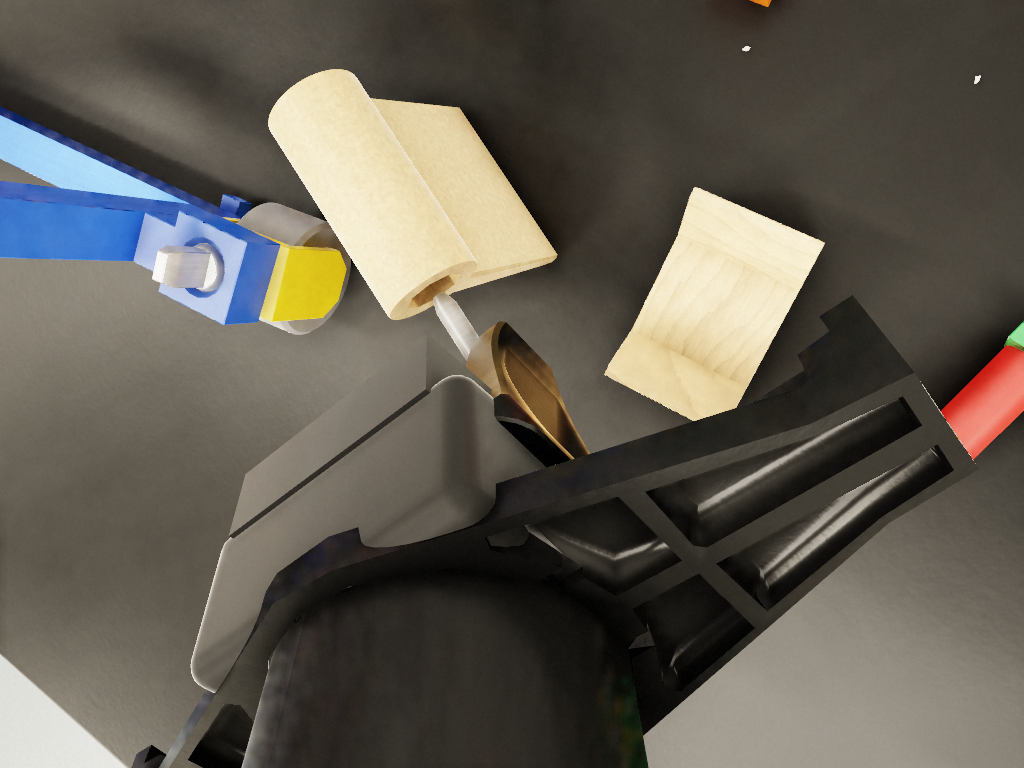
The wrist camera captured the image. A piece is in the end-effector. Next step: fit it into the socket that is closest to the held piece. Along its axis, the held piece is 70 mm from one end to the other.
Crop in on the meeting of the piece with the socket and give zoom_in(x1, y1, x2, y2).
zoom_in(390, 230, 510, 350)
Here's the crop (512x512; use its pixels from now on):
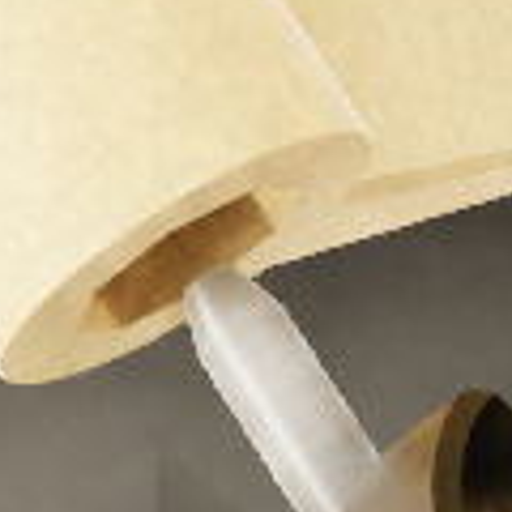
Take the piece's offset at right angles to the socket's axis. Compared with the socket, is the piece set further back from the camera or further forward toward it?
Further forward
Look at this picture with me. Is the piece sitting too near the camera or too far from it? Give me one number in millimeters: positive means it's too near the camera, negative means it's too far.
+2.9 mm
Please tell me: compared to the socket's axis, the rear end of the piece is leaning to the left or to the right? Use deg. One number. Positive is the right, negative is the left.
0
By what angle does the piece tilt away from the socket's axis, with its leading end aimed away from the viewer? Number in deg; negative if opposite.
1
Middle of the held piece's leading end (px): [206, 278]
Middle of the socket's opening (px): [187, 260]
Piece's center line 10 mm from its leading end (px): [294, 415]
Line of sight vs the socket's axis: 76°
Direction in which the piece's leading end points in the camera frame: [-0.54, -0.84, 0.11]
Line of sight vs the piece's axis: 76°
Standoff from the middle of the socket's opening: 2.3 mm
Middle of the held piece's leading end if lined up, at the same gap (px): [207, 291]
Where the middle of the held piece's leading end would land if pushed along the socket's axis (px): [186, 247]
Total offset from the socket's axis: 2.9 mm
